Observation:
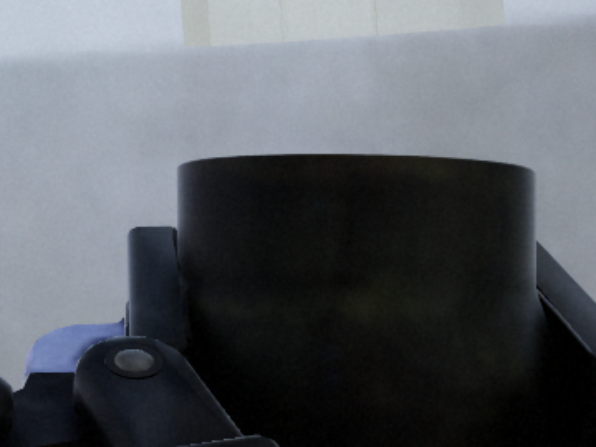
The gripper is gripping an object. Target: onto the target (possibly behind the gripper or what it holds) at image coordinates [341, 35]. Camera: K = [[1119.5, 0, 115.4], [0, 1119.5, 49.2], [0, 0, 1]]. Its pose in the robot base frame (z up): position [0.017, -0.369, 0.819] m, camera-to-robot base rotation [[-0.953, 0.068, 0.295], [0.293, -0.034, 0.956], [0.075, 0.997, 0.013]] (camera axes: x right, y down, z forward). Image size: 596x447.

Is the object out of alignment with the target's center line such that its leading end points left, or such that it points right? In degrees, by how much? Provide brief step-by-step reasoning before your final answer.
Leading end at (351, 168)
30 mm back along its center line: (354, 400)
If it were straight, that would be at (367, 390)
The difference has a component of 12.8 px left
At about 7.73 px/mm, that's 12.8 / 7.73 = 1.7 mm
Its tail end leans asin(1.7 / 30) = 3° that way, so its leading end points right
=> right, 3°
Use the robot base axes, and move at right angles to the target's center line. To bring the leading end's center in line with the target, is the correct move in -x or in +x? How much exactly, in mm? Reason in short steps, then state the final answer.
Move right ≈ 0.0 mm, along [-1.00, 0.10, 0.00]
Move away from the camera ≈ -1.8 mm, along [0.10, 1.00, 0.00]
x: 0.0 × -1.0 + -1.8 × 0.1 = -0.2 mm
=> -x, 0.2 mm
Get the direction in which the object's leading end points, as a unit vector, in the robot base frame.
[-0.03, 0.22, -0.98]
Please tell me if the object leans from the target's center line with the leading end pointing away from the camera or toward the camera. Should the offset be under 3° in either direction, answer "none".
away
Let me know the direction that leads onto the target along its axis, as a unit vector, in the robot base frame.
[0.00, 0.00, -1.00]
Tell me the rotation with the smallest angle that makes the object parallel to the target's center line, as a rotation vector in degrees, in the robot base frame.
[-12, -2, 0]
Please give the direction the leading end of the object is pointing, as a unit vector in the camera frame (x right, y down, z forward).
[0.02, -0.98, 0.18]
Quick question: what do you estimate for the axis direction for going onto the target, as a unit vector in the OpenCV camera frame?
[-0.07, -1.00, -0.01]
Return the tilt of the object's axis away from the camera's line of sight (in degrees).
85°
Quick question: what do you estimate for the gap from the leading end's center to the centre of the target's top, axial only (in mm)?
17.9 mm
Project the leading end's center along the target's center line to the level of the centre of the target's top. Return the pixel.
(341, 35)
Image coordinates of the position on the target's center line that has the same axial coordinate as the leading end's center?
(351, 170)
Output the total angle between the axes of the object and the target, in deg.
13°
